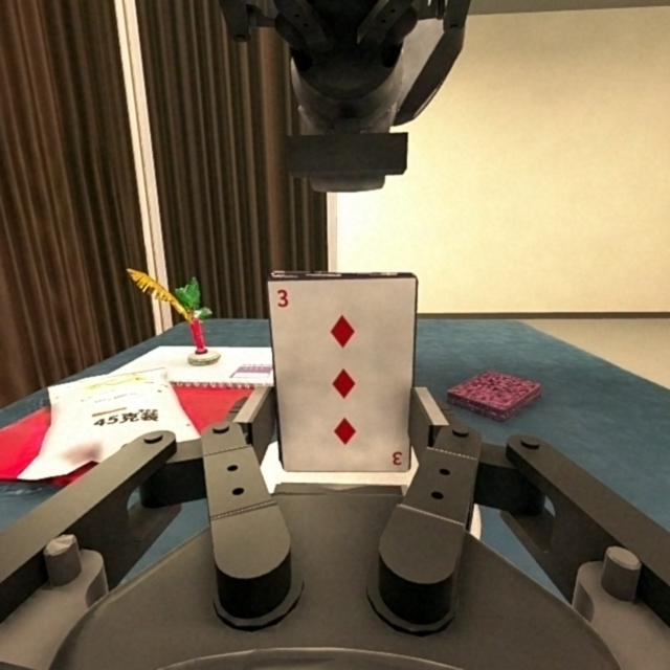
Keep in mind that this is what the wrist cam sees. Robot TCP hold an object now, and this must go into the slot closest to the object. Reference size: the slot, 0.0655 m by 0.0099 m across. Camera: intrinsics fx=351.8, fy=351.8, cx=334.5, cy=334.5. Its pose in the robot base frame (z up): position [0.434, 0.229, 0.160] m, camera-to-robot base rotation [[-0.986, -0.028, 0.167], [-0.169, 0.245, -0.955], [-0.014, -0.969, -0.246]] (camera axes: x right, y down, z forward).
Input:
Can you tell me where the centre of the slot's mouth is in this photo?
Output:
(345, 489)
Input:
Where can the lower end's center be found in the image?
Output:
(344, 468)
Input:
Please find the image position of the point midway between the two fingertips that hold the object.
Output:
(340, 409)
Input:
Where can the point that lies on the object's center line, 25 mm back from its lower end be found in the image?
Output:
(343, 421)
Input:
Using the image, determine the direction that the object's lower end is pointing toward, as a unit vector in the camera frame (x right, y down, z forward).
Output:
[0.02, 0.96, 0.29]
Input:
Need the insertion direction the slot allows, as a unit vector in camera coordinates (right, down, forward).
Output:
[0.01, 0.97, 0.25]
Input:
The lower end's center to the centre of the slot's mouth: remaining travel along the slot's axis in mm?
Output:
14 mm
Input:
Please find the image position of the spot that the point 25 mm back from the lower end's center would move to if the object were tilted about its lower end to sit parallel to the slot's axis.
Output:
(343, 420)
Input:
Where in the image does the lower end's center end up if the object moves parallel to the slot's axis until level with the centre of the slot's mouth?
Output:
(344, 494)
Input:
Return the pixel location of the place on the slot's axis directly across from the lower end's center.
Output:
(345, 464)
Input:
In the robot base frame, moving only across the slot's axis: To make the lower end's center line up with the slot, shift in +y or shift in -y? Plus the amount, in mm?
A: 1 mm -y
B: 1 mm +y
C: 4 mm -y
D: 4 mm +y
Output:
C
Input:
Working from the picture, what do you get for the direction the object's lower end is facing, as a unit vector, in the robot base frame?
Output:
[0.01, -0.05, -1.00]
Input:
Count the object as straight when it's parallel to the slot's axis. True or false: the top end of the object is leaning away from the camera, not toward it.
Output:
False
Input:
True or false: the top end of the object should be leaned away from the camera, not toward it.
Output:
True
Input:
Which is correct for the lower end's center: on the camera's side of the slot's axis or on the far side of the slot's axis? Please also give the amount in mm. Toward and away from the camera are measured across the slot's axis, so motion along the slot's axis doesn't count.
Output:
4 mm to the camera's side
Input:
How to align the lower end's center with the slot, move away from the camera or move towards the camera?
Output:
Away
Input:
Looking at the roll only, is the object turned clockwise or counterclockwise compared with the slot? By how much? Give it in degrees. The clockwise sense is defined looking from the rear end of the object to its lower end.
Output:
1 degree counterclockwise
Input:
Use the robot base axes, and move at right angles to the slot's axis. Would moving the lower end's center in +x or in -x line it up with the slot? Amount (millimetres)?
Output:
0 mm
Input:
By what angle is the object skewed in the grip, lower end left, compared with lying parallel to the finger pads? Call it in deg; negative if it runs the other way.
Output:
-1
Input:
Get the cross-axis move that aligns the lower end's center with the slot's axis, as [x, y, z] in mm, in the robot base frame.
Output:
[0.0, -3.6, 0.0]
